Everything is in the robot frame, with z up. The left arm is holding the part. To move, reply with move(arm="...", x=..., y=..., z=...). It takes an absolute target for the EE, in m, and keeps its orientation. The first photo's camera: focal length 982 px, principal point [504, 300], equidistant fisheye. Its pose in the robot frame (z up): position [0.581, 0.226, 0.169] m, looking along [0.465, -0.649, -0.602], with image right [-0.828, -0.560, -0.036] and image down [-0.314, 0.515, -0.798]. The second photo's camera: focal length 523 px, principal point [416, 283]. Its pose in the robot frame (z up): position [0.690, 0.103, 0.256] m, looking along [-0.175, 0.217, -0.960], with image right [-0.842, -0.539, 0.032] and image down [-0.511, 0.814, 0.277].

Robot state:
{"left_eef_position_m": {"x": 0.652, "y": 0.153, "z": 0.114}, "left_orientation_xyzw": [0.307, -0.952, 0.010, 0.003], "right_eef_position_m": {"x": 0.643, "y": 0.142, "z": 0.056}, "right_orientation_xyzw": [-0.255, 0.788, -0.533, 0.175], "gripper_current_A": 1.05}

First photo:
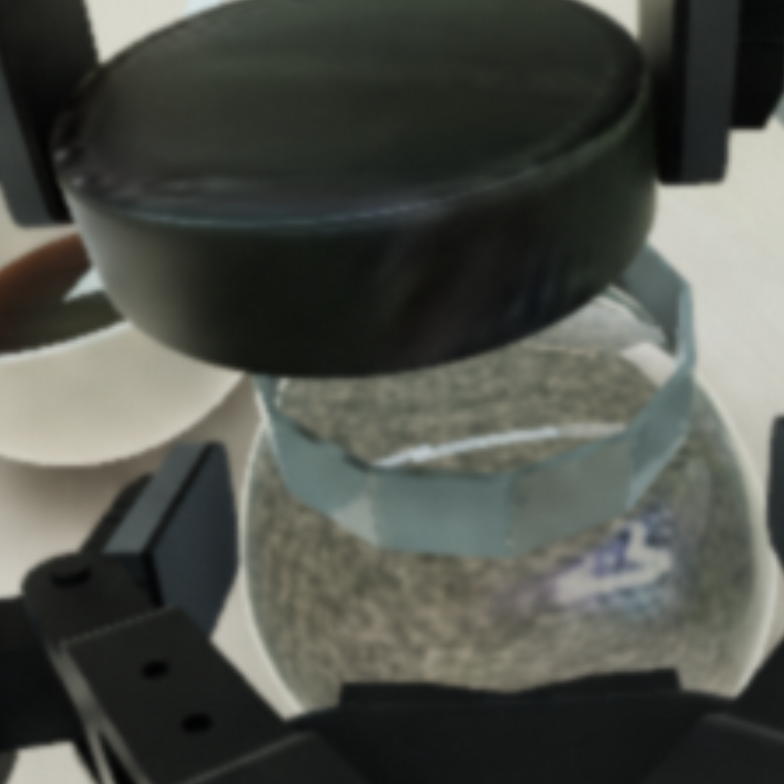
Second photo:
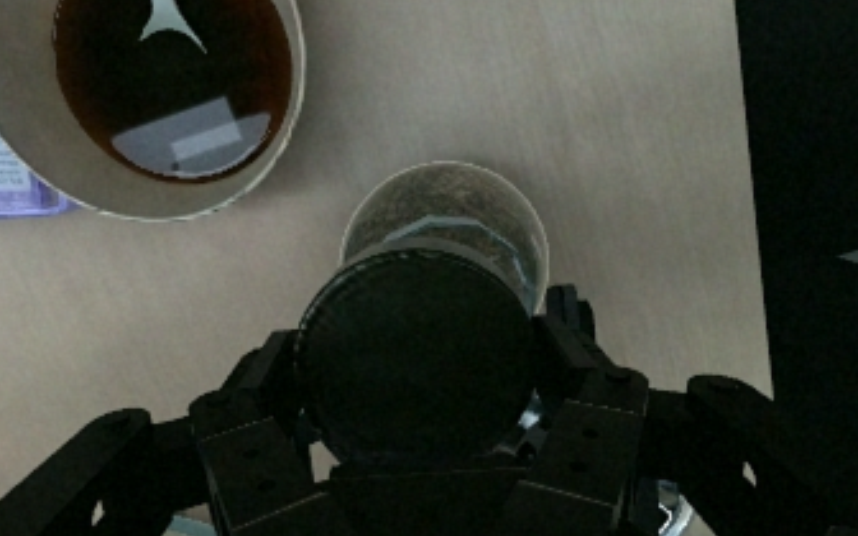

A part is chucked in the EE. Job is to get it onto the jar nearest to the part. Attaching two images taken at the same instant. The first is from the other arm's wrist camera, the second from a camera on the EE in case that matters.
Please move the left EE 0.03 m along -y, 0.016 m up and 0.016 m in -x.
move(arm="left", x=0.636, y=0.123, z=0.130)
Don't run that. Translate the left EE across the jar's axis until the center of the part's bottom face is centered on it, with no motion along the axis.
move(arm="left", x=0.645, y=0.144, z=0.114)
